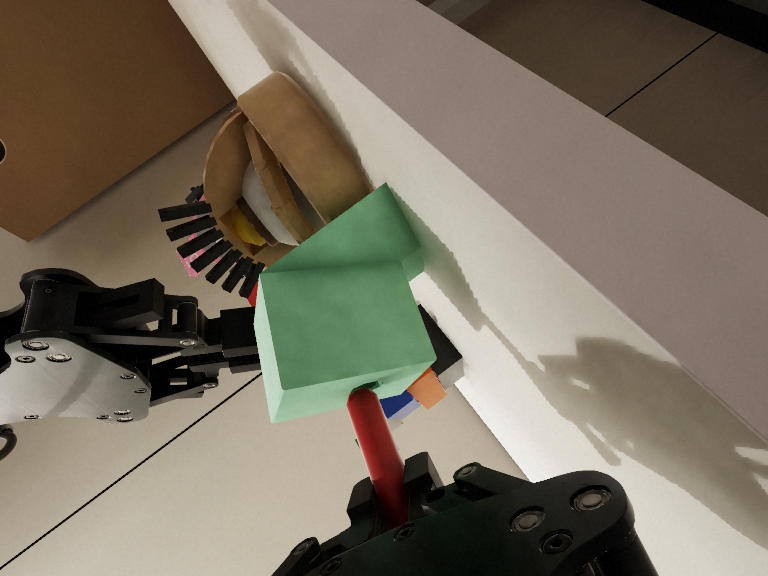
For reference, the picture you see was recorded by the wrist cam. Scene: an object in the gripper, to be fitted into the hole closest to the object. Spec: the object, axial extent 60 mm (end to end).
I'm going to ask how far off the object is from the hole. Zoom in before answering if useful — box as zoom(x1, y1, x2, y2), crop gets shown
zoom(270, 380, 410, 520)
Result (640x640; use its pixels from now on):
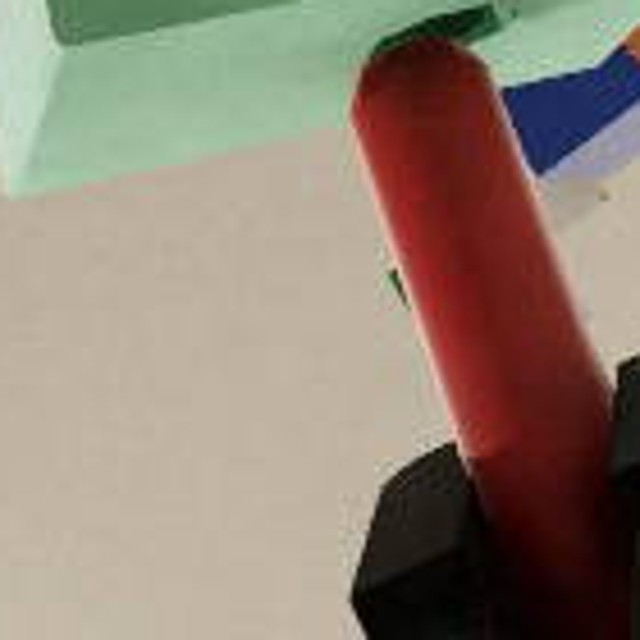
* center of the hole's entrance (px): (443, 35)
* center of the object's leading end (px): (405, 56)
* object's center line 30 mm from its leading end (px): (558, 481)
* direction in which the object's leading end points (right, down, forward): [-0.36, -0.80, 0.48]
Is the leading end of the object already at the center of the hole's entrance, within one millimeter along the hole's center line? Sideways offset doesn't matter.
yes
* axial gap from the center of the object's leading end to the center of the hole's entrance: 0.7 mm
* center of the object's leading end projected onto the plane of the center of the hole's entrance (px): (402, 47)
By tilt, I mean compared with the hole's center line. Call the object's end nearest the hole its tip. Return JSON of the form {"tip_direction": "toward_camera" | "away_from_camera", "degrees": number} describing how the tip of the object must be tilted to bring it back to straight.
{"tip_direction": "toward_camera", "degrees": 3.5}
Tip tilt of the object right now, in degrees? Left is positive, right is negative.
+4.3°
